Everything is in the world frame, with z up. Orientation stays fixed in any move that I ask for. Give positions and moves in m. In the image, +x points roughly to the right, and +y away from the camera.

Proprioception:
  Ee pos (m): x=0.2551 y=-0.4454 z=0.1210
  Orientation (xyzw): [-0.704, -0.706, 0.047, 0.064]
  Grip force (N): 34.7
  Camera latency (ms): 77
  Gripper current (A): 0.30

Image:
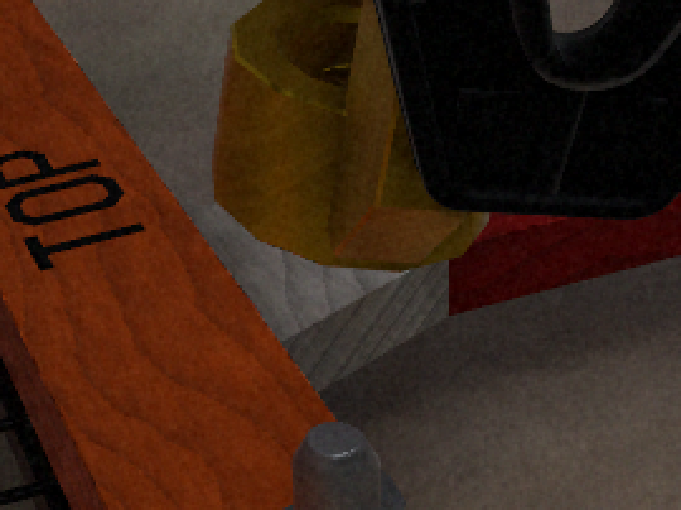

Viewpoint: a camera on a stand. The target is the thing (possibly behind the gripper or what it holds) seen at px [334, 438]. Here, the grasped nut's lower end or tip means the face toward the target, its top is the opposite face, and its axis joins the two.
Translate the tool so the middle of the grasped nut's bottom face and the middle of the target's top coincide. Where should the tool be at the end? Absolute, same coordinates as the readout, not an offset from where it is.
x=0.2536 y=-0.4443 z=0.0947
